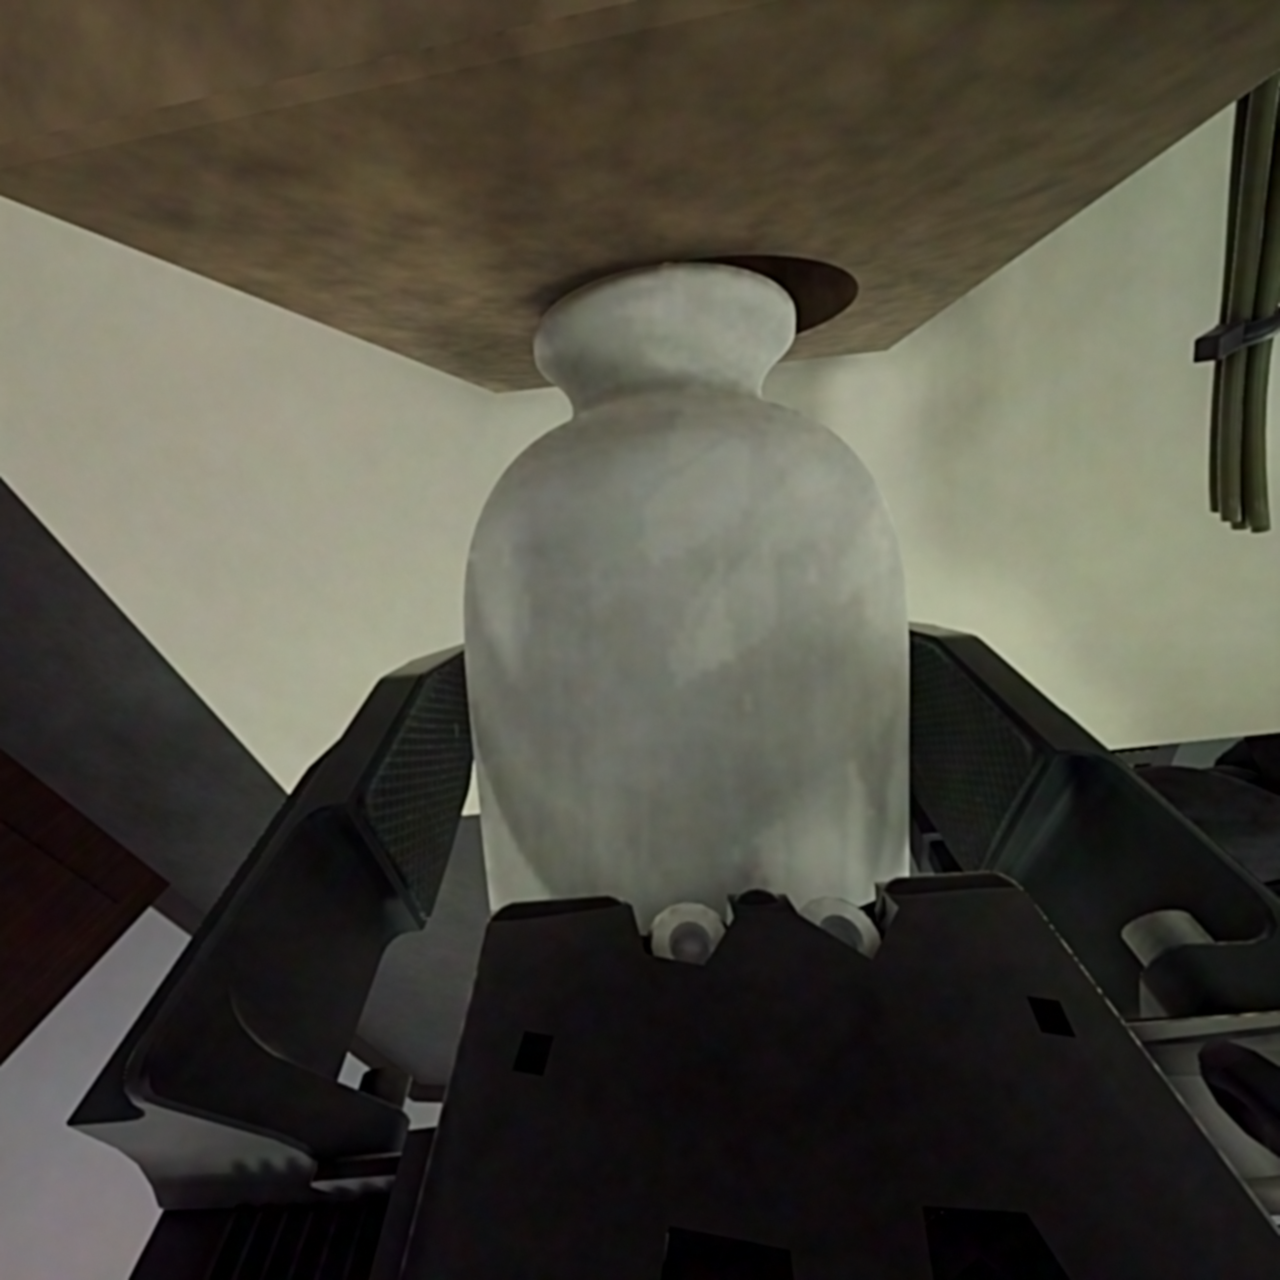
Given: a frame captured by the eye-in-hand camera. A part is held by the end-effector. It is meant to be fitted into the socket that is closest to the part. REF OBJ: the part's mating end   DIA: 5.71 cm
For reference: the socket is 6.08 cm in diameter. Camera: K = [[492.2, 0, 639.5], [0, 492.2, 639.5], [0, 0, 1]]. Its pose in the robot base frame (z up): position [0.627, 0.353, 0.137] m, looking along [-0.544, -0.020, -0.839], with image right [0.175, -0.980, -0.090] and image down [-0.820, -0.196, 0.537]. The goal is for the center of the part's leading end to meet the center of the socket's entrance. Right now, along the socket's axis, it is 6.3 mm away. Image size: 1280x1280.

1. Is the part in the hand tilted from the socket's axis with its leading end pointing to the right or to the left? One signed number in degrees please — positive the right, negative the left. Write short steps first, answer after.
Leading end at (661,344)
50 mm back along its center line: (678,619)
If it were straight, that would be at (676,611)
The difference has a component of 3.7 px to the right
At about 4.96 px/mm, that's 3.7 / 4.96 = 0.7 mm
Its tail end leans asin(0.7 / 50) = 1° that way, so its leading end points to the left
=> -1
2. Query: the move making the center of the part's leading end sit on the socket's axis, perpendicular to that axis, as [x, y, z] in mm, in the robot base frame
[-1.5, -6.3, -12.2]
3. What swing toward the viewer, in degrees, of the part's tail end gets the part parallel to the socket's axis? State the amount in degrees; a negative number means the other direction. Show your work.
If it were straight, the part would be seen about 77° from end-on
It's seen about 66° from end-on
Its tail end leans 77 - 66 = 11° toward the viewer, so its leading end points away from the viewer
=> -11
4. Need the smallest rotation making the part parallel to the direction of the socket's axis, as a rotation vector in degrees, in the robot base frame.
[3, -11, -1]
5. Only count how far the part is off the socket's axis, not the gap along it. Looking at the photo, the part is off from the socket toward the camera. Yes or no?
Yes
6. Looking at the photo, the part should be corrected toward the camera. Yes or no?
No
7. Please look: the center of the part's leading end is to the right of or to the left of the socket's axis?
Left
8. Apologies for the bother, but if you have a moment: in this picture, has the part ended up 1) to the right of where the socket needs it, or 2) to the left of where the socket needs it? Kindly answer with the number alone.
2
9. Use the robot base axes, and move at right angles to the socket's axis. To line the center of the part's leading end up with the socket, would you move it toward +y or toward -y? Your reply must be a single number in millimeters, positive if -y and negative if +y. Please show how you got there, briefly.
Move to the right ≈ 6.0 mm, along [0.27, -0.96, -0.03]
Move away from the viewer ≈ 12.4 mm, along [-0.25, -0.04, -0.97]
y: 6.0 × -0.96 + 12.4 × -0.04 = -6.3 mm
=> 6.3
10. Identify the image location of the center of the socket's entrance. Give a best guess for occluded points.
(692,322)
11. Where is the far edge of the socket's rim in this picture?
(691,357)
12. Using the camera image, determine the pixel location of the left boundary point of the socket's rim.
(544,338)
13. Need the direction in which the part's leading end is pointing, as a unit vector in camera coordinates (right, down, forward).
[-0.07, -0.99, -0.11]
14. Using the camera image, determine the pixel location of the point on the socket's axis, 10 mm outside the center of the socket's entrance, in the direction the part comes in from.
(694,377)
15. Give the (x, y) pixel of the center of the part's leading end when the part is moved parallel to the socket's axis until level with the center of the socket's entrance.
(659,304)
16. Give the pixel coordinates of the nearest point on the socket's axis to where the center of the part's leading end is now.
(694,357)
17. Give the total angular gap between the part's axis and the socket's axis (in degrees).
11°
